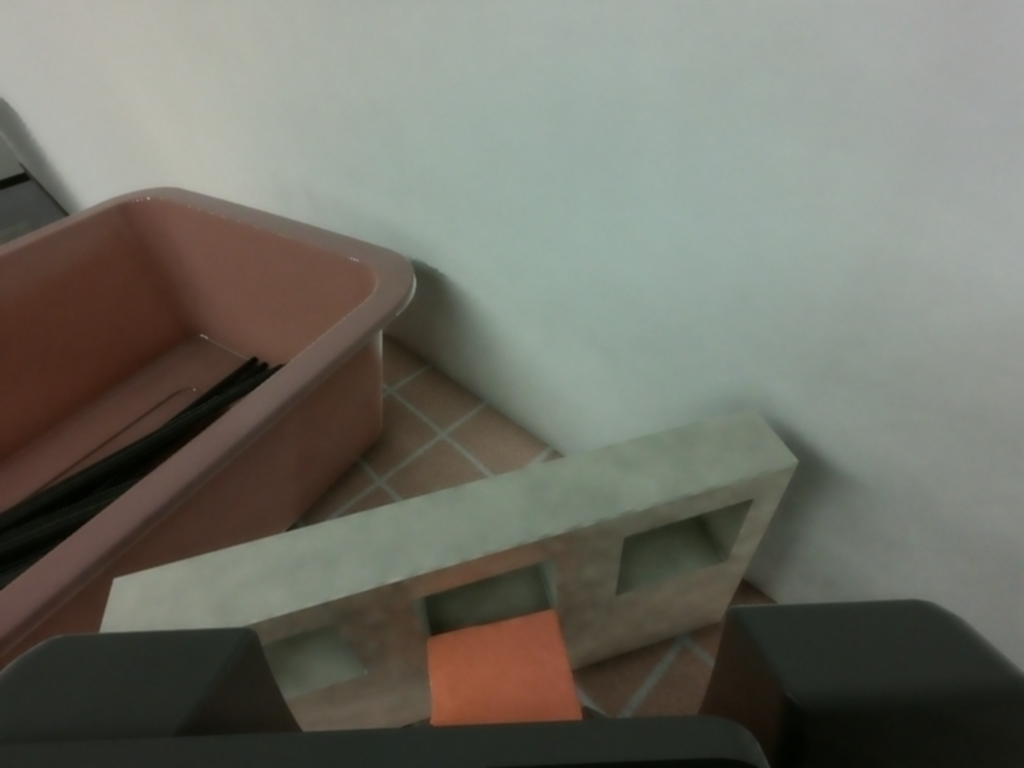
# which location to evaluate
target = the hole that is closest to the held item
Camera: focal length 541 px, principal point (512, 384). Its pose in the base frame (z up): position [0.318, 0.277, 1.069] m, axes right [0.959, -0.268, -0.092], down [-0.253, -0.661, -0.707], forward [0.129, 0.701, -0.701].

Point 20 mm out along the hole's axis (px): (511, 690)
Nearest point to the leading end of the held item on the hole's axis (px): (494, 625)

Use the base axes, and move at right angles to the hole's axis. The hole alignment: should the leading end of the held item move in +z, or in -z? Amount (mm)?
+z, 17.2 mm
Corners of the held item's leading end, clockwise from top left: (426, 635), (555, 606), (562, 665), (449, 691)

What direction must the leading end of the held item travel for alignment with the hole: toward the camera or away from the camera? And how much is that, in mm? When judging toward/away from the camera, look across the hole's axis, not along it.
Toward, 17.2 mm

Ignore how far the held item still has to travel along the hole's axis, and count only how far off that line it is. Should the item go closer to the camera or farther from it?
Closer
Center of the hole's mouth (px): (490, 608)
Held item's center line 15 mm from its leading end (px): (508, 709)

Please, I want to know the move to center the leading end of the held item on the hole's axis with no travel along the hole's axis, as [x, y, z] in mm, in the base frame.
[0.8, 0.0, 17.2]

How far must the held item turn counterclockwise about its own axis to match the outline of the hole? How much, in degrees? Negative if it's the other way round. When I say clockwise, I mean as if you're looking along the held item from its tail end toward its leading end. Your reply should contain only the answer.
-1

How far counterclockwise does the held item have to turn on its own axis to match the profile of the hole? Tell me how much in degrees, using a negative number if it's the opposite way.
-1

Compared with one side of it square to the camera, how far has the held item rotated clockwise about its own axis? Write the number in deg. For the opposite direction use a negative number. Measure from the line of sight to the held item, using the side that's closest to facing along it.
-3
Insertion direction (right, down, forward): [-0.27, -0.66, 0.70]

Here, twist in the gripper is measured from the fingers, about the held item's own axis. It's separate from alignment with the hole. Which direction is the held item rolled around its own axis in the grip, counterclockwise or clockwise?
Counterclockwise

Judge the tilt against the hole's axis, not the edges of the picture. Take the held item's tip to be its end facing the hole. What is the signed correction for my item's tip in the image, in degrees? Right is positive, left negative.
-5°

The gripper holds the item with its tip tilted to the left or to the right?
The tip is tilted to the right.
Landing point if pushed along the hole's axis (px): (495, 634)

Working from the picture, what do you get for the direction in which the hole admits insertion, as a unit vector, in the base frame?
[0.00, 1.00, 0.00]

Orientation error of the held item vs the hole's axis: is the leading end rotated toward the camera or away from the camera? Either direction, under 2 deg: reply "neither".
Away

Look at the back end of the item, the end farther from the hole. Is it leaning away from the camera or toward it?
Toward it
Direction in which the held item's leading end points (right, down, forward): [-0.16, -0.57, 0.80]
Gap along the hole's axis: 4.6 mm
